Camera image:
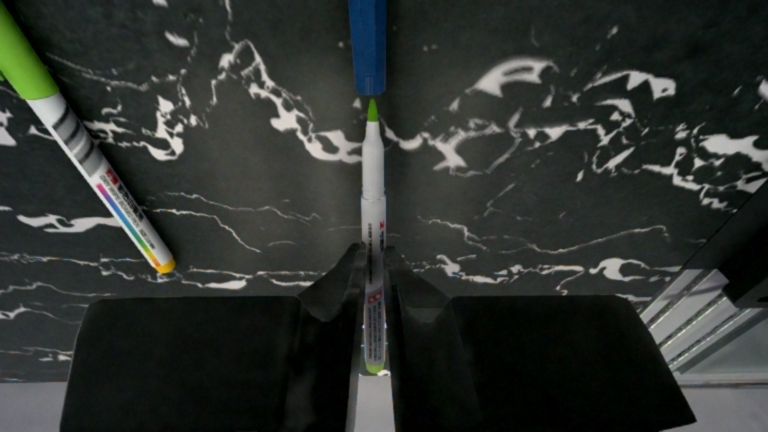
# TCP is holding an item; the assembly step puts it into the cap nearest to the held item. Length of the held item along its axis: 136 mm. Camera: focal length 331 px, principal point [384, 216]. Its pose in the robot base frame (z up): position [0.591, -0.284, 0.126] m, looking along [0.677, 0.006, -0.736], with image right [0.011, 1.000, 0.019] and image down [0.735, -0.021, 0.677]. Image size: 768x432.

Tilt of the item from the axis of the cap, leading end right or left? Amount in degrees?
Right, 1.4 degrees
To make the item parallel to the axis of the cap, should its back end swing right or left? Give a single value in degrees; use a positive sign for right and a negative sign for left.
1.4
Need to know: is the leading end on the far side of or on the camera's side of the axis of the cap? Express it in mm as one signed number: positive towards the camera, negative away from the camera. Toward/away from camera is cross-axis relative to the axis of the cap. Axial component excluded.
6.3
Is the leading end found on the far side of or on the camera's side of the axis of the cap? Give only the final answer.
Camera's side
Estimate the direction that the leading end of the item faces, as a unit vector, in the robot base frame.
[-0.96, 0.02, -0.28]
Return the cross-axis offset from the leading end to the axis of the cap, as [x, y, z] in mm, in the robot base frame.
[0.0, -0.8, -6.3]
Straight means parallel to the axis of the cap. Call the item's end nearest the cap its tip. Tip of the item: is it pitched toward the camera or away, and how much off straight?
Away, 16.3°
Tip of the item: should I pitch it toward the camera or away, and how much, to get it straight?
Toward, 16.3°
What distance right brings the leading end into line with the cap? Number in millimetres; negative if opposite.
-0.6
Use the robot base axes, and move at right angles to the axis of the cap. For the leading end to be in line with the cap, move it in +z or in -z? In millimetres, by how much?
-z, 6.3 mm
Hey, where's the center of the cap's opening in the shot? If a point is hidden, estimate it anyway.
[370, 89]
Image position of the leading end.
[372, 98]
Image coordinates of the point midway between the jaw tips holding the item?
[373, 238]
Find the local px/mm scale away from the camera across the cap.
1.1
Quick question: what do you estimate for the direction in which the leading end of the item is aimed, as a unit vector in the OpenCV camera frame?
[0.00, -0.89, -0.45]
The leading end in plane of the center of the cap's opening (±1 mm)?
Yes
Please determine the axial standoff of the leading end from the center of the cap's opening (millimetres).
0.8 mm
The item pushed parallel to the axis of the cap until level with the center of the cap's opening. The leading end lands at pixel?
[372, 96]
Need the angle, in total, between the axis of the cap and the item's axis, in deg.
16.3 degrees
